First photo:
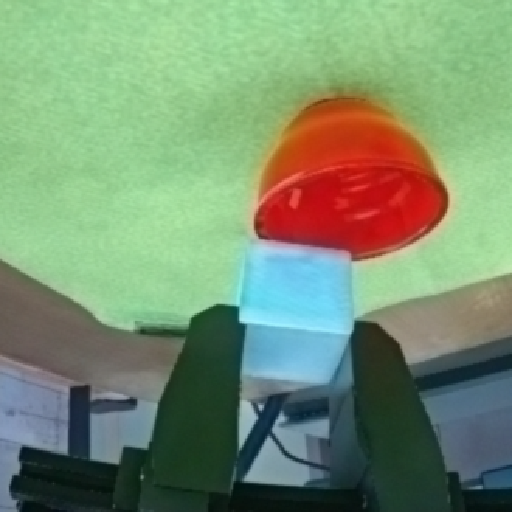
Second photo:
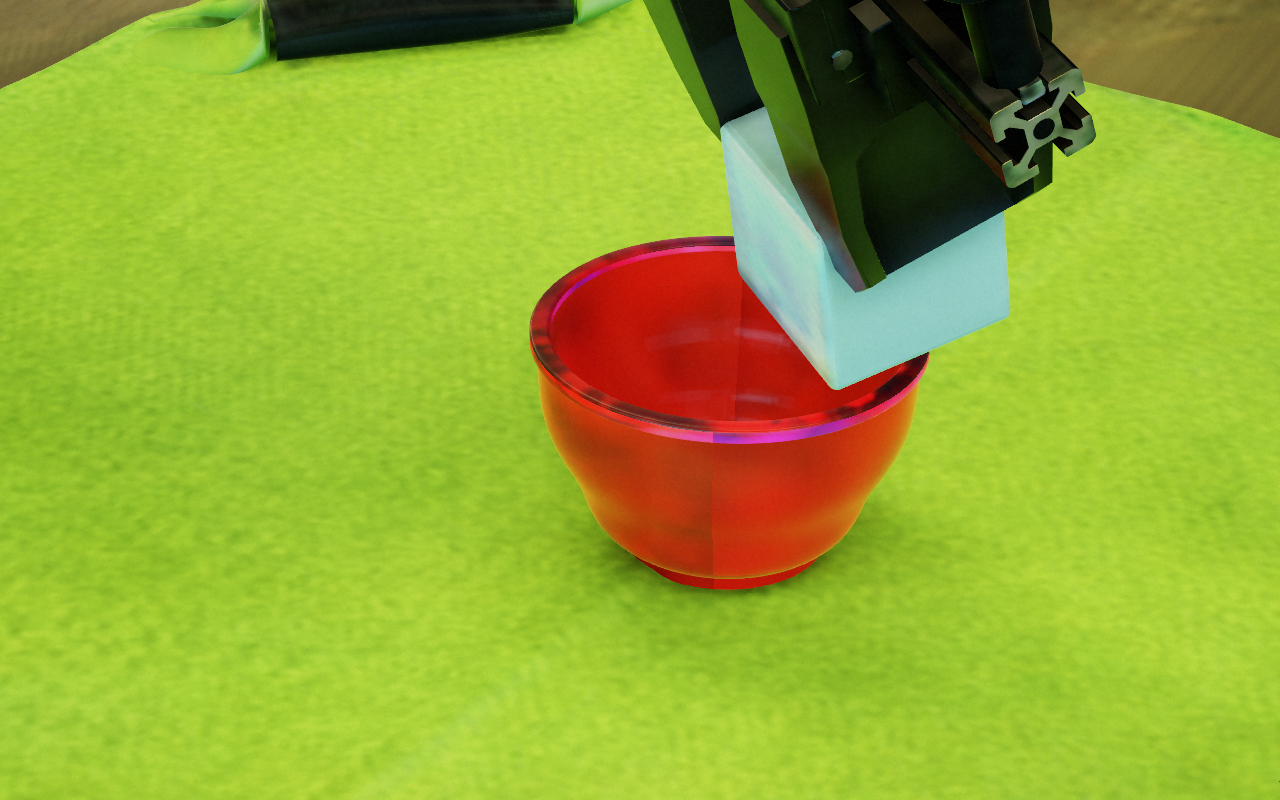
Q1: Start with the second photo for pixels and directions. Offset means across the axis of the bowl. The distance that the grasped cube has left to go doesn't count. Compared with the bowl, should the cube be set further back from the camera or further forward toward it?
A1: Further back
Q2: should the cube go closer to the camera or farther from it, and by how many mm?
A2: farther from the camera, 6.6 mm
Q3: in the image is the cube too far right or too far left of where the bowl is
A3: too far right
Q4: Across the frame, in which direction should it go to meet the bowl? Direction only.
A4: left
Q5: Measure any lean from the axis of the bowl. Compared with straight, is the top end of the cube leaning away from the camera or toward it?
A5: Toward
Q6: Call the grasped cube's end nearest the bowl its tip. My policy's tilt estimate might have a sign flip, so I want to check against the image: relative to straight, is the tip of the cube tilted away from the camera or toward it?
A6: The tip is tilted away from the camera.
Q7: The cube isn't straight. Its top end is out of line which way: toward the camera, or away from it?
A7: toward
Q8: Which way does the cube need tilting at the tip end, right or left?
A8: Left
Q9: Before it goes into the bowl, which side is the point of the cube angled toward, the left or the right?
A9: It's angled toward the right.
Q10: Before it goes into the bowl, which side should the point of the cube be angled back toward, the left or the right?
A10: It should be angled back toward the left.
